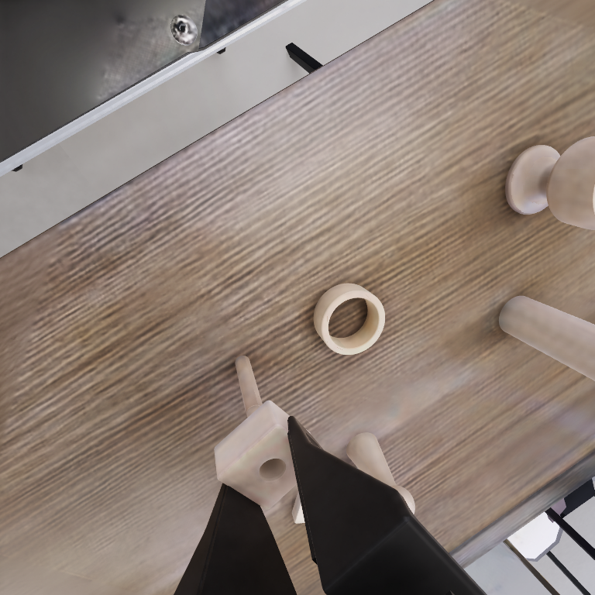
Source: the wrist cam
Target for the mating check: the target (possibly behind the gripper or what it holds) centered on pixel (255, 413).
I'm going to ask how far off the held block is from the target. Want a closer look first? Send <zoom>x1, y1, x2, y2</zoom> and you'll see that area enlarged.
<zoom>170, 380, 330, 540</zoom>
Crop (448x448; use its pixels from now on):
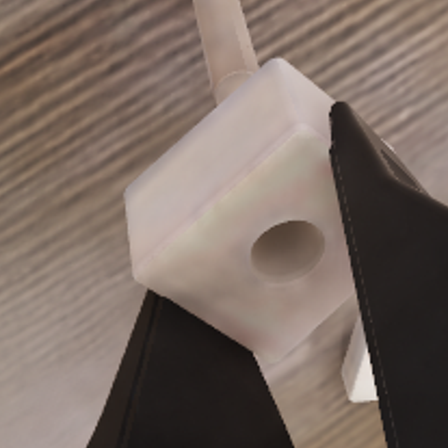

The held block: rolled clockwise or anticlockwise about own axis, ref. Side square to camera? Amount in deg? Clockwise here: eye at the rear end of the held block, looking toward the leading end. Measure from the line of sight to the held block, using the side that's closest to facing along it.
anticlockwise, 29 degrees

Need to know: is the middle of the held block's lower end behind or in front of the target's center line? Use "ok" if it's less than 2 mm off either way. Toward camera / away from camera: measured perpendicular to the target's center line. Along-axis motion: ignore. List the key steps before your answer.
Leading end at [263, 170], target at [239, 94]
Gap along the axis ≈ 23.1 mm
Pushed straight on, it lands at [238, 76]
Its miss has a component of 16.5 px toward the viewer
Scale that way ≈ 4.88 px/mm
Offset = 16.5 / 4.88 = 3.4 mm
Final answer: in front

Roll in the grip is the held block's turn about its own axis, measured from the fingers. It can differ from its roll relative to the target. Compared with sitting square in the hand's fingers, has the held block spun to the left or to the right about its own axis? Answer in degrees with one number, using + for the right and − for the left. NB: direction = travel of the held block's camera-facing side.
-1

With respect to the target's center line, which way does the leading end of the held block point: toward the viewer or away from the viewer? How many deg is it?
toward, 1 degree

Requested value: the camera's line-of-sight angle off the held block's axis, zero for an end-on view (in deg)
43 degrees

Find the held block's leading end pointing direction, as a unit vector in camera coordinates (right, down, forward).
[-0.29, -0.33, 0.90]

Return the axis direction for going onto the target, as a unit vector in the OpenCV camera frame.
[-0.26, -0.32, 0.91]

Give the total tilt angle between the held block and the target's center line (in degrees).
2 degrees
